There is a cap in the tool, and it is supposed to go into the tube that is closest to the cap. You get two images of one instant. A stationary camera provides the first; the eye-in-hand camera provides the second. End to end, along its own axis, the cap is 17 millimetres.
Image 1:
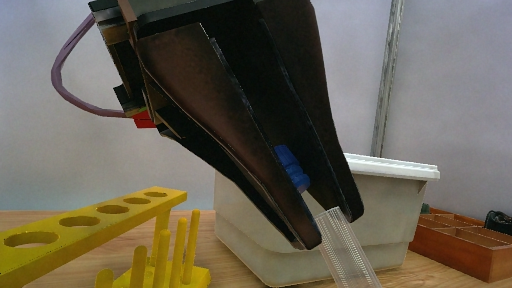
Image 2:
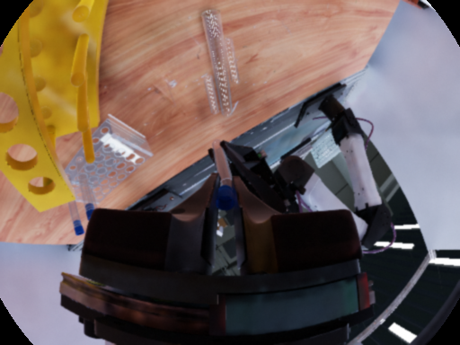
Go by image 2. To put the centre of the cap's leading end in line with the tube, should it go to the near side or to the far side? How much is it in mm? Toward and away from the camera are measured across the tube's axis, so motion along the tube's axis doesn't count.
3.7 mm to the far side

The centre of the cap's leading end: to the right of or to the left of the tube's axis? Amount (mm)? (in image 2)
2.0 mm left

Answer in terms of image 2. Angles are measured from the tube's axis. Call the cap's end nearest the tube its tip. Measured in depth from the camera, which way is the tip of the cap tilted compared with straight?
Away from the camera

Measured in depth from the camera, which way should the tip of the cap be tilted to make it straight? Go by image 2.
Toward the camera

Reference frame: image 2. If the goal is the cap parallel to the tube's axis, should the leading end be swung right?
no

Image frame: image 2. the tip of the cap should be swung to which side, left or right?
left
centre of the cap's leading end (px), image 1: (299, 190)
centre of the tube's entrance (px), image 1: (323, 214)
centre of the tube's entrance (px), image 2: (226, 184)
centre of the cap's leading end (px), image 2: (225, 190)
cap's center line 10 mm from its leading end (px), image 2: (225, 197)
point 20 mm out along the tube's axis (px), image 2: (230, 201)
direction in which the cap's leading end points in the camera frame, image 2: [0.00, -0.46, 0.89]
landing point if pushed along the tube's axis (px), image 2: (223, 181)
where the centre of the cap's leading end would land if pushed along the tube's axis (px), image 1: (313, 219)
